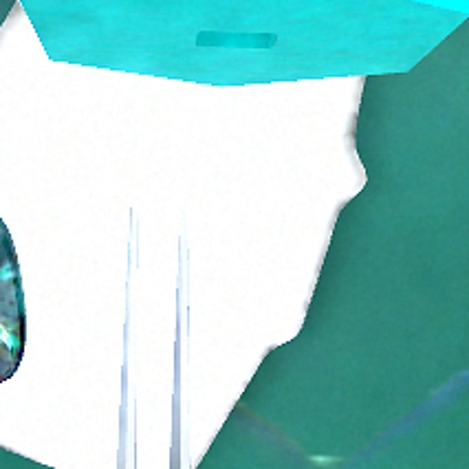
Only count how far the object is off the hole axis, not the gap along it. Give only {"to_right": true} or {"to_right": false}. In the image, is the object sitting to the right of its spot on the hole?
{"to_right": false}
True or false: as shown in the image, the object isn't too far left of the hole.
False
